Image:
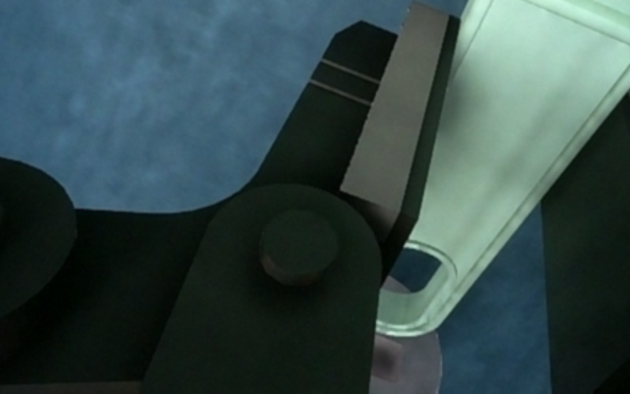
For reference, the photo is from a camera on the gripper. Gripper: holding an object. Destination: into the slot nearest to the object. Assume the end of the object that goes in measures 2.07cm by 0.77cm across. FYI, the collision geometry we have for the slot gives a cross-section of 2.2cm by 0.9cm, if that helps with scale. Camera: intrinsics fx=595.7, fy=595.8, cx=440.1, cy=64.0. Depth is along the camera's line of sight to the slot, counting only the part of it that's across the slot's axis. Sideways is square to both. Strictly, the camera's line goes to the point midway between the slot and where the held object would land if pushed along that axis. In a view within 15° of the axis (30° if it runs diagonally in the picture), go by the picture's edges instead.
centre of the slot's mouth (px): (354, 347)
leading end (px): (377, 314)
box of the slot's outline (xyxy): [300, 312, 405, 384]
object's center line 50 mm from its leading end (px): (480, 148)
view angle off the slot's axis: 29°
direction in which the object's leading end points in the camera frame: [-0.36, 0.73, 0.58]
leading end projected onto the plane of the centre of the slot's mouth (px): (349, 362)
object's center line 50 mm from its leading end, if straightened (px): (477, 145)

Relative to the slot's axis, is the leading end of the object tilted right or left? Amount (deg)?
left, 1°

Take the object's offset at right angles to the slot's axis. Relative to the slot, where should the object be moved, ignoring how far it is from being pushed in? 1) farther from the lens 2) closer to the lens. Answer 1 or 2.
1

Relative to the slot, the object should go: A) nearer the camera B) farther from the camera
B
